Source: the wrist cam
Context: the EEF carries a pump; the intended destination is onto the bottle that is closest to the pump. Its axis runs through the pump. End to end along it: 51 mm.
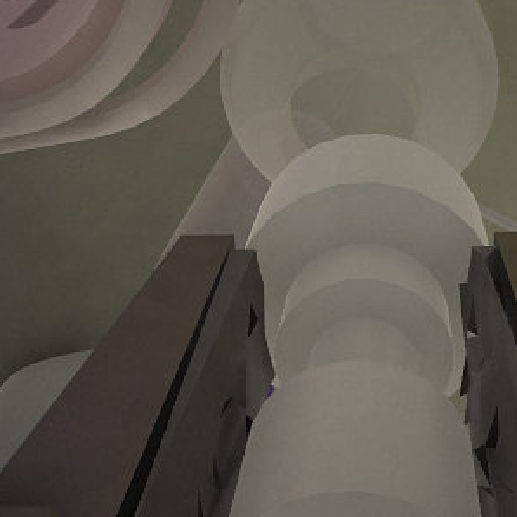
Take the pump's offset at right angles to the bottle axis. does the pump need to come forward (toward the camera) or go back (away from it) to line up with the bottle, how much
forward, 2.7 mm
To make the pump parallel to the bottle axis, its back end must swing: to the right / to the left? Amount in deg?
left, 1°
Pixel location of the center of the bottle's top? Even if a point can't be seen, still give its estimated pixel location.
(354, 108)
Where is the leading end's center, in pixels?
(369, 242)
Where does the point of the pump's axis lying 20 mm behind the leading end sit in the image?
(363, 339)
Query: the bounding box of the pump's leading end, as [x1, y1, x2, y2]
[255, 132, 483, 339]
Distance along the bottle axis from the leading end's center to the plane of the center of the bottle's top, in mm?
40.2 mm
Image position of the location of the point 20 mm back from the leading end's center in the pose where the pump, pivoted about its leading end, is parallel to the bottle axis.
(360, 338)
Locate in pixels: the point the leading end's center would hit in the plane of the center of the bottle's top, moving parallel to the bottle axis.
(380, 129)
